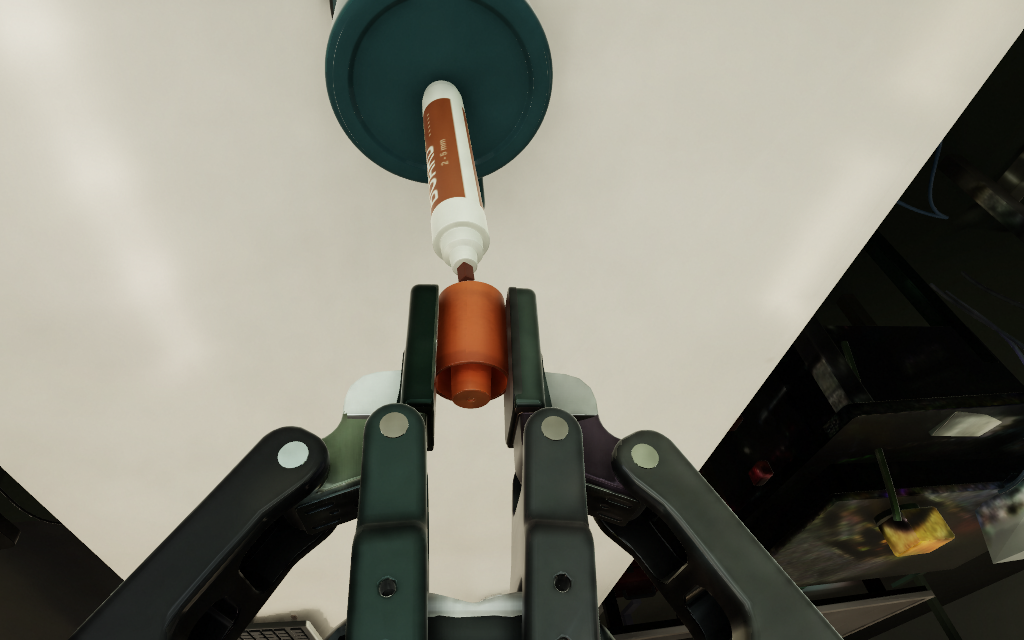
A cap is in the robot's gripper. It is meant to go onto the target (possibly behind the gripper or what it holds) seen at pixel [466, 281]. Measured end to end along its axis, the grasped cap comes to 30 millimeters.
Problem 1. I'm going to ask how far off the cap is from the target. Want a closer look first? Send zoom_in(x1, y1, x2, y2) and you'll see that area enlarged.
zoom_in(380, 230, 560, 410)
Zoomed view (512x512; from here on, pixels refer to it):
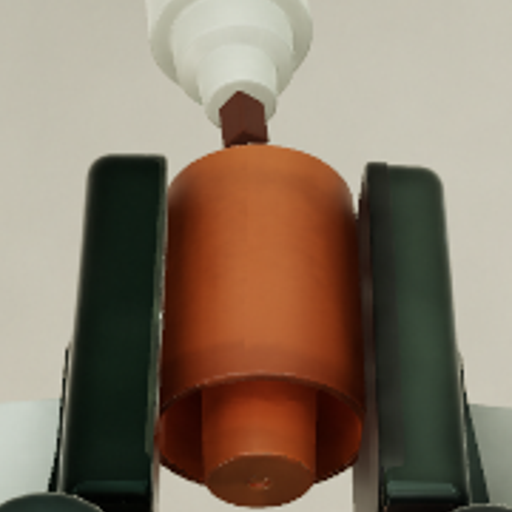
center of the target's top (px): [246, 147]
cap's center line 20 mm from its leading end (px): [259, 381]
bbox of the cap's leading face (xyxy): [163, 142, 354, 263]
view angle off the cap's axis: 50°
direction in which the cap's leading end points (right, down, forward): [-0.05, -0.79, 0.61]
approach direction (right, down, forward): [-0.15, -0.74, 0.66]
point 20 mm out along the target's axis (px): [266, 294]
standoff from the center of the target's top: 12 mm
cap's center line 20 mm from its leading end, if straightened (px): [281, 370]
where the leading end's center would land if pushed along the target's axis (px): [247, 122]
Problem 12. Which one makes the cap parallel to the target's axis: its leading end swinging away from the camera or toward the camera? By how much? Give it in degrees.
away, 4°
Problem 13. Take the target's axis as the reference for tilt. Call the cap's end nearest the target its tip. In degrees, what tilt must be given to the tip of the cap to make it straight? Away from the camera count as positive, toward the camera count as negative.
+4°
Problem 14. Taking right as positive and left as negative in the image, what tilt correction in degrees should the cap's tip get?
-6°
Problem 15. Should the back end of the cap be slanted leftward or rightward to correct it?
It should be slanted rightward.
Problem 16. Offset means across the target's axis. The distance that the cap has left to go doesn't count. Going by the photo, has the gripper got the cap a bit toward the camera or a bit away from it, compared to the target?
A bit toward the camera, 3 mm.
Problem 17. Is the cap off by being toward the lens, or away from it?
Toward the lens, 3 mm.
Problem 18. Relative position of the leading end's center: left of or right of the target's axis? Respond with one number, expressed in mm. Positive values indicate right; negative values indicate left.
0
